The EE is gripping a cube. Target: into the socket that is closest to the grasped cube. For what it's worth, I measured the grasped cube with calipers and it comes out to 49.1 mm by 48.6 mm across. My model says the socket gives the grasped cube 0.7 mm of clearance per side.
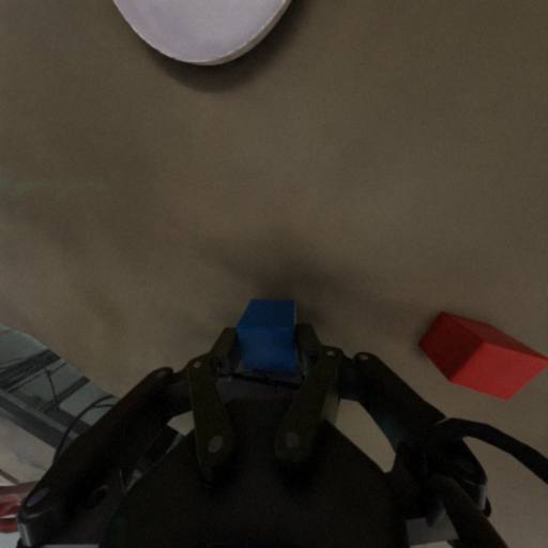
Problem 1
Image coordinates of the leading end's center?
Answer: [272, 351]
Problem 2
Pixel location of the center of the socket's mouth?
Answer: [273, 352]
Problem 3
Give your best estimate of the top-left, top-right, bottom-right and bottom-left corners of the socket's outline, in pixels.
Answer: [257, 334], [298, 338], [294, 376], [242, 368]
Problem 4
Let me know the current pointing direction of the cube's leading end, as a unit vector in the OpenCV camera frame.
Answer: [0.07, 0.94, 0.34]
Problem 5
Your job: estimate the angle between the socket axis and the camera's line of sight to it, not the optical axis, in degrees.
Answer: 46 deg
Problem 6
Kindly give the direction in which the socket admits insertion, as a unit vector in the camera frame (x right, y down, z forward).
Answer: [0.05, 0.95, 0.31]
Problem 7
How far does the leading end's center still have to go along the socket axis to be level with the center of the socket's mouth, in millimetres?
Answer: 3.4 mm
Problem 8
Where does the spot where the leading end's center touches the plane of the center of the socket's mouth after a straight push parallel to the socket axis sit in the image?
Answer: [272, 353]
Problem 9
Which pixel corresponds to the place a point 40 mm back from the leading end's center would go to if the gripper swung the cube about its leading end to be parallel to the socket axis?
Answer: [270, 318]
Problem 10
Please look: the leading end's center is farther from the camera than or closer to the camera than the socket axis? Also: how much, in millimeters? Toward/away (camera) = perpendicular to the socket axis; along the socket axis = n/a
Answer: closer, 2.0 mm
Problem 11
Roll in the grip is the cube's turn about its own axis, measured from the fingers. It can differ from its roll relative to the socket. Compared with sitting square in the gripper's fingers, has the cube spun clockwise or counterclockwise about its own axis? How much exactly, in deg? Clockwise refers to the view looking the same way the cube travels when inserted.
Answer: clockwise, 10 deg
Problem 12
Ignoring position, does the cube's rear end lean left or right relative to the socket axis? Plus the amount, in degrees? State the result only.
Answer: left, 1 deg
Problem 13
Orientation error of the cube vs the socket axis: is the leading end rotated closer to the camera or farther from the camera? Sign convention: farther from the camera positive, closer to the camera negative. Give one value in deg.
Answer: 2
